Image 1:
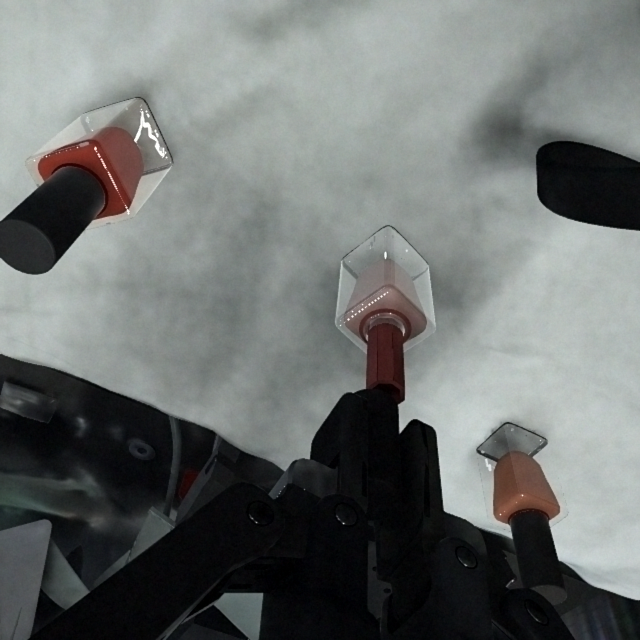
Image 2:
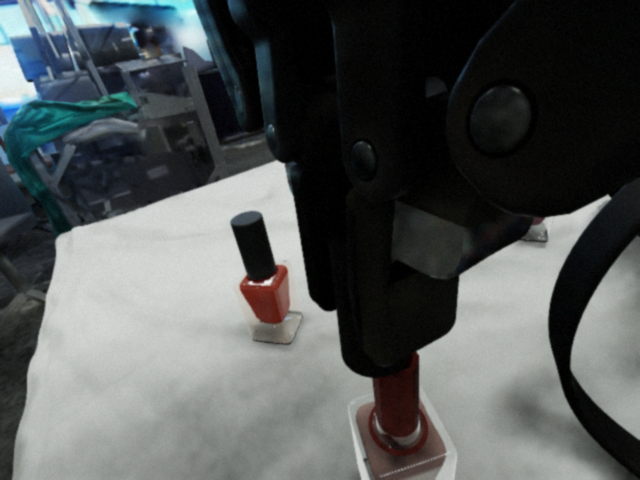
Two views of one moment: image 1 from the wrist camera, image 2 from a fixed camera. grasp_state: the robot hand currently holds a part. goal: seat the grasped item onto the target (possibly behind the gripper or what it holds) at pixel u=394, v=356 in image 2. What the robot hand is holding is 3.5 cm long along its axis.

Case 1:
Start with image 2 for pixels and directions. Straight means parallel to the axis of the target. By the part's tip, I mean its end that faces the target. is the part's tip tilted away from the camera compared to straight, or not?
no
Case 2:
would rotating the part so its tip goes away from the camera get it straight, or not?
yes
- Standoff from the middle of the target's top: 3.4 mm
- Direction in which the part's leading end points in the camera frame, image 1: [0.09, -0.55, 0.83]
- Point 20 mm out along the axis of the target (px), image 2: (391, 299)
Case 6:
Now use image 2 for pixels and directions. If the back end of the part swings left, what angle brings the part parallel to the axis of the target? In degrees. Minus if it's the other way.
2
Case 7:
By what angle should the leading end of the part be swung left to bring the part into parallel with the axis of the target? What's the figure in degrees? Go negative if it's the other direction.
-2
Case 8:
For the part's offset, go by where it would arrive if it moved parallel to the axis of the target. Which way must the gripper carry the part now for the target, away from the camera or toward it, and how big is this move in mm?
Away from the camera, 1.2 mm.
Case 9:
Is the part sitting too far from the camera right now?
No
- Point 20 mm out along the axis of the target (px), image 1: (385, 445)
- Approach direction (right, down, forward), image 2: [0.15, 0.85, 0.51]
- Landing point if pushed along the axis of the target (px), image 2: (374, 360)
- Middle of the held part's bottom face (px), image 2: (373, 351)
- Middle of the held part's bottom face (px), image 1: (370, 409)
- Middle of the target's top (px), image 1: (385, 394)
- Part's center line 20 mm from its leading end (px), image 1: (369, 458)
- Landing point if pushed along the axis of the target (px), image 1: (371, 401)
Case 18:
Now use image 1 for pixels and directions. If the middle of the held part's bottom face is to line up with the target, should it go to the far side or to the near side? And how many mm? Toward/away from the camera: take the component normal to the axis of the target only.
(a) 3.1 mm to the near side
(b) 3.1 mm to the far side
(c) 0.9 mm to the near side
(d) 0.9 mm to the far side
a
